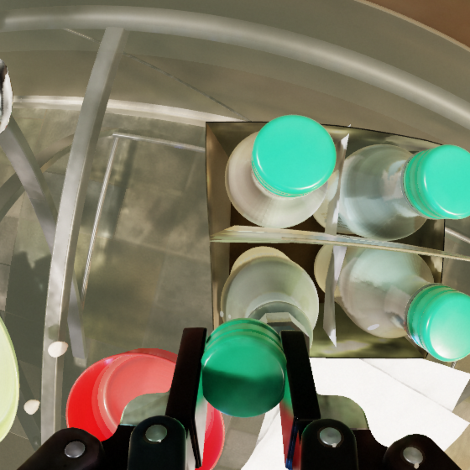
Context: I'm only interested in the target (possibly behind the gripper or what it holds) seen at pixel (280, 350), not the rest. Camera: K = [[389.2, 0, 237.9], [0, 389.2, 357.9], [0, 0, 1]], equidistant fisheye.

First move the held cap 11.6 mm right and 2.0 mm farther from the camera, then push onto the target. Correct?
No. Tilt the held cap's back end 3° closer to the camera, pivoting on its leading end. Then make that move, and slide it straight on.

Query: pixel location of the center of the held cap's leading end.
(244, 356)

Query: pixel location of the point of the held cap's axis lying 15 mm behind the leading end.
(243, 378)

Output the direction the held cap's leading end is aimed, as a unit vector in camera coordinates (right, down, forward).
[0.03, -0.40, 0.91]

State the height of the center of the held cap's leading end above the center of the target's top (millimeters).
7.0 mm

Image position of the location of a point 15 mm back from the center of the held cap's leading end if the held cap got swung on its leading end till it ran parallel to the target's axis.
(244, 375)
